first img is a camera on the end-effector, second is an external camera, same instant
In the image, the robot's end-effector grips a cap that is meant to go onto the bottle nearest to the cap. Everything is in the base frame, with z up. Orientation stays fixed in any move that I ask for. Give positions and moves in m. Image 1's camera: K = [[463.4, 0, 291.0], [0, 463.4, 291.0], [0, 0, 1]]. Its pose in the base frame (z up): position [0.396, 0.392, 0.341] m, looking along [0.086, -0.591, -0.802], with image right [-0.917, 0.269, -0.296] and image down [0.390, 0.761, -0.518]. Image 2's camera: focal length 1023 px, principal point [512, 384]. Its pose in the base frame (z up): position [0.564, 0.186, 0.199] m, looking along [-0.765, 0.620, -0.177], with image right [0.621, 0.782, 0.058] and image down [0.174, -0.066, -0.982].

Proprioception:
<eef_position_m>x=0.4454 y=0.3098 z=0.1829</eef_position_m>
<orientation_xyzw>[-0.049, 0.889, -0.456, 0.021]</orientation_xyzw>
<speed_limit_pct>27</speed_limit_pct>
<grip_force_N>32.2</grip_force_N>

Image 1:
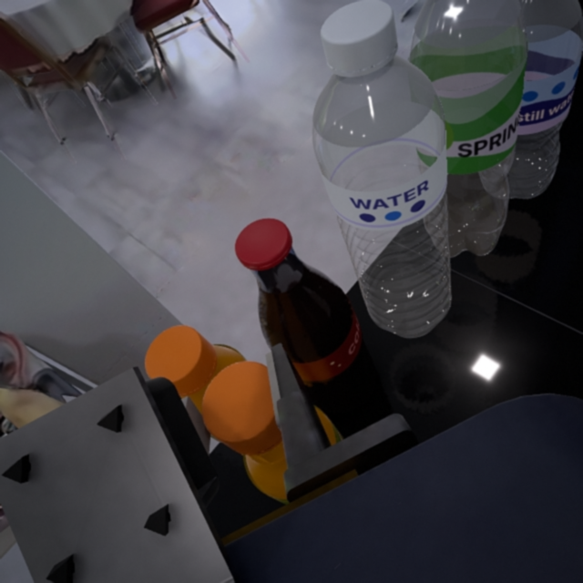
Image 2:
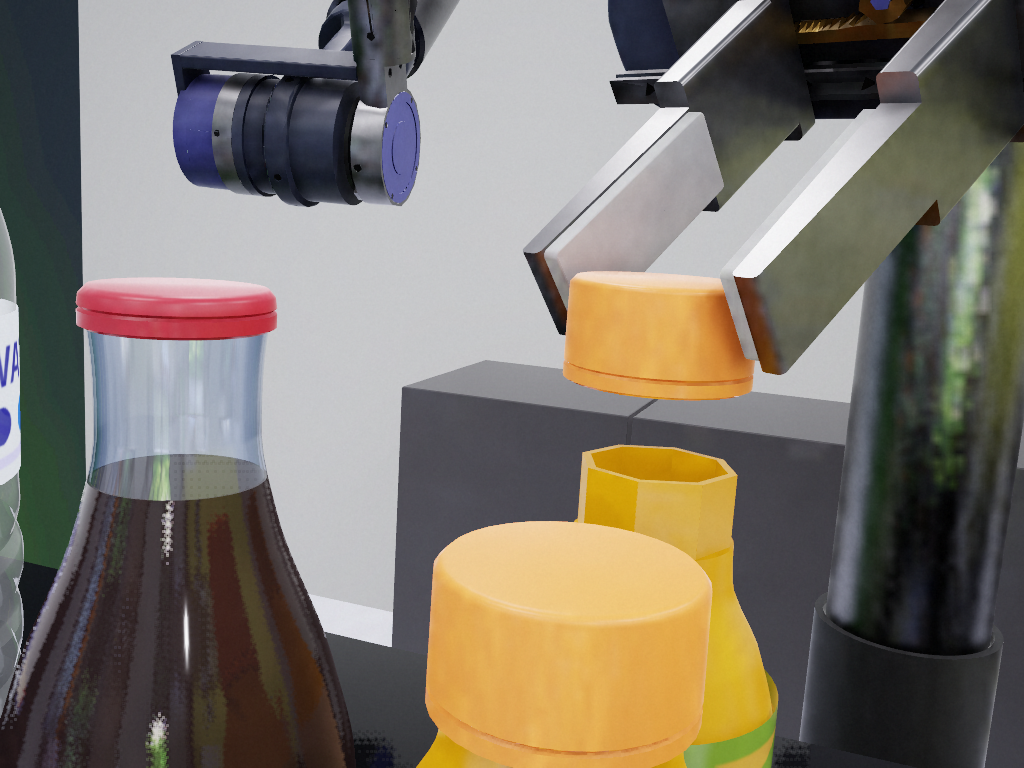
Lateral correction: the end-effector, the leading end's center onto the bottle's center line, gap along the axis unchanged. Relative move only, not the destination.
x=0.0030 y=-0.0011 z=0.0000
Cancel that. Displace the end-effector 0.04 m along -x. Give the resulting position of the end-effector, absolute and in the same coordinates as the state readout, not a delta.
x=0.4054 y=0.3098 z=0.1829
